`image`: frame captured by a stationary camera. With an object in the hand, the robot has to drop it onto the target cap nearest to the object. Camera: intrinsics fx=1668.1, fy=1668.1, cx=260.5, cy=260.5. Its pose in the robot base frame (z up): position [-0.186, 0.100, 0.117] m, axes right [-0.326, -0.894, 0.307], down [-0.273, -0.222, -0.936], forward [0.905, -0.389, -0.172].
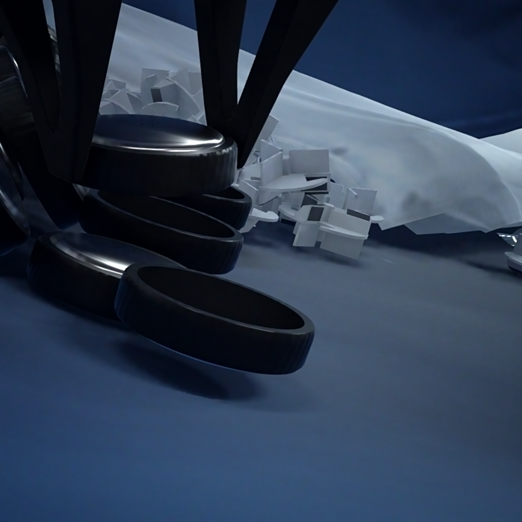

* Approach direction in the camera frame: [-0.31, 0.94, 0.17]
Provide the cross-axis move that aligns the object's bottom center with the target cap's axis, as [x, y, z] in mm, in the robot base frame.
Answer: [-2.7, -1.8, 0.0]
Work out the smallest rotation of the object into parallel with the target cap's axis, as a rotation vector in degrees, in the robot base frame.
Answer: [14, 1, 0]
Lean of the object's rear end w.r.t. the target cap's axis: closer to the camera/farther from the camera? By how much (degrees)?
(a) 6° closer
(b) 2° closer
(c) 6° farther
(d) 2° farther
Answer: a
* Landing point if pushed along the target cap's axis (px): (121, 246)
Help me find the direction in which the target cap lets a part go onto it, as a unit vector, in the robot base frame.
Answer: [0.00, 0.00, -1.00]
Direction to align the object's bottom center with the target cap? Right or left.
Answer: Right
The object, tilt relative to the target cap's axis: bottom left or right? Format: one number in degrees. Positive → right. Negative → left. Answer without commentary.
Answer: +13
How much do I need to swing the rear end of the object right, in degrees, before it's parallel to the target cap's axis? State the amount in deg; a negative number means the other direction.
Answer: +13
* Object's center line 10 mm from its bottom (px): (145, 142)
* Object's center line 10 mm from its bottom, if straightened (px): (153, 143)
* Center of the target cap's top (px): (128, 249)
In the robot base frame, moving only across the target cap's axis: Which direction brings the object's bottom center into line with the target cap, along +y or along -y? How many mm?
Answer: 1.8 mm -y
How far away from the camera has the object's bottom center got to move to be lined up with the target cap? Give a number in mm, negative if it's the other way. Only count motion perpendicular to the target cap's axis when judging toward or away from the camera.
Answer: -2.0
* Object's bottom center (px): (143, 173)
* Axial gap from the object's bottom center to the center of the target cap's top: 24.1 mm
